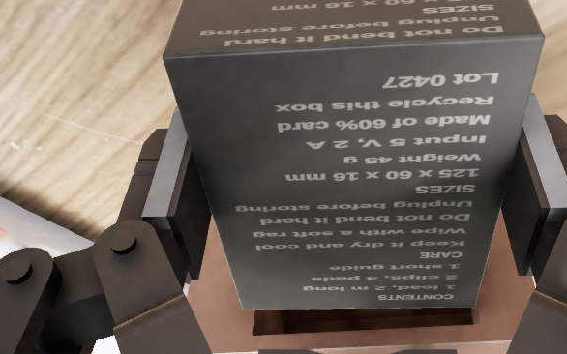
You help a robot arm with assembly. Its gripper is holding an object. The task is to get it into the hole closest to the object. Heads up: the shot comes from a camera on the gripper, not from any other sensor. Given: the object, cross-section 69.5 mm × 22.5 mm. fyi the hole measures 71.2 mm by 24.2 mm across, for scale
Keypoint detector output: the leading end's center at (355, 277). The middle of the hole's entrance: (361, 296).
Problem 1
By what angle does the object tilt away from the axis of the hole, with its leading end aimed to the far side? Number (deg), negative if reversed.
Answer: 3
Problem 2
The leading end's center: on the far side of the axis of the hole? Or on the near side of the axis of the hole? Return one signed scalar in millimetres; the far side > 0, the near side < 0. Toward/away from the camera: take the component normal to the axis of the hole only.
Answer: 0.5
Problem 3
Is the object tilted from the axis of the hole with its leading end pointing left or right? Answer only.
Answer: Left
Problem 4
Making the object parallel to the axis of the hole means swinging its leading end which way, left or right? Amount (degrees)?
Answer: Right, 8°
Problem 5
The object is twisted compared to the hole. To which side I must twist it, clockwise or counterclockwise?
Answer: Clockwise
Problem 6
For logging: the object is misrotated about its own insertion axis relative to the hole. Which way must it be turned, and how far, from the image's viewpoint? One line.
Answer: clockwise 2 degrees
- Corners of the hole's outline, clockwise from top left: (260, 273), (470, 257), (480, 324), (251, 335)
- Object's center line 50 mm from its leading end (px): (352, 164)
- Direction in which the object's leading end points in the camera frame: [0.08, 0.68, 0.73]
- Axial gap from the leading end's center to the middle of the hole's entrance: 10.2 mm
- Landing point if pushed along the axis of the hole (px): (360, 295)
